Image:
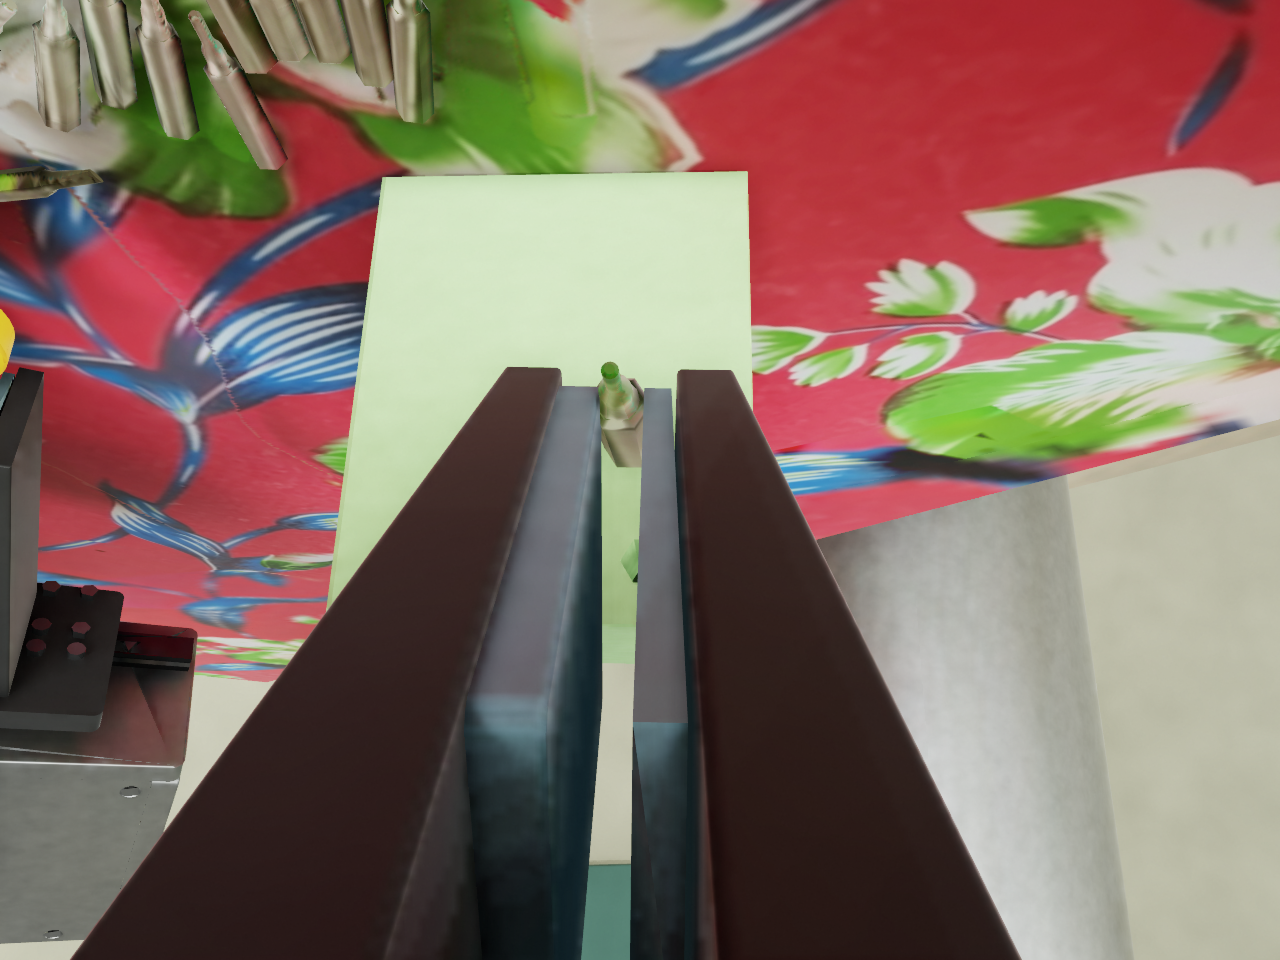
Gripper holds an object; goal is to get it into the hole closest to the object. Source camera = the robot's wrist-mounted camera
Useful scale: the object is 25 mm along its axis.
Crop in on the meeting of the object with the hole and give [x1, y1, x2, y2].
[390, 210, 840, 660]
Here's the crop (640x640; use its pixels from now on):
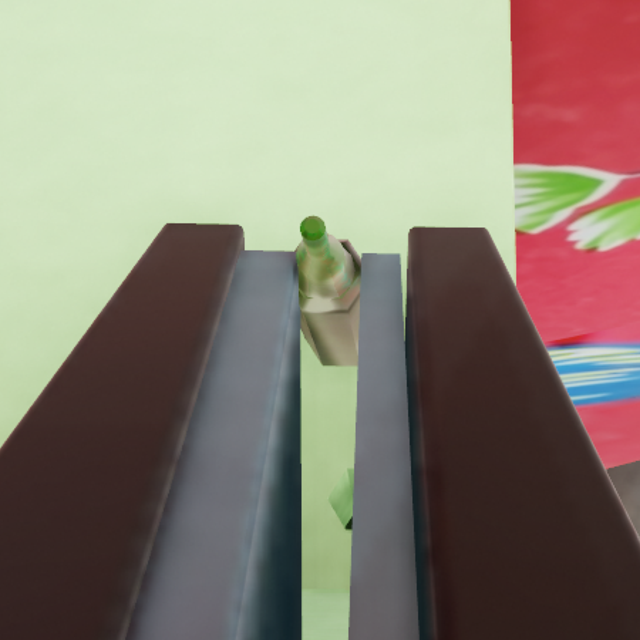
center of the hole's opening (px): x=365, y=499
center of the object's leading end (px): x=342, y=339
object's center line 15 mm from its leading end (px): x=326, y=281
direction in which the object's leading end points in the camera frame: [0.04, 0.17, 0.98]
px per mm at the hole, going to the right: 11.8

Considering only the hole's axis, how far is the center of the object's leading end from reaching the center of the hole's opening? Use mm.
Can't tell exactly when looking along the axis: probably 29 to 41 mm. A side view would settle it.
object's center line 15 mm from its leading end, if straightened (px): x=325, y=237
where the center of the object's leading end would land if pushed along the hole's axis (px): x=363, y=467

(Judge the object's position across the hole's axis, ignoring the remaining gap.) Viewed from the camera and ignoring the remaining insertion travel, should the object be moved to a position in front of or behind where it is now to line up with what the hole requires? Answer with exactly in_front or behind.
in_front

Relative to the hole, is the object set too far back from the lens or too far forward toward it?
Too far back from the lens, 3 mm.

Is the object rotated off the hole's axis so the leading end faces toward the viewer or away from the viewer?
away

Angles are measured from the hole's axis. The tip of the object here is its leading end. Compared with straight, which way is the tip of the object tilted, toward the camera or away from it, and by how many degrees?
Away from the camera, 9°
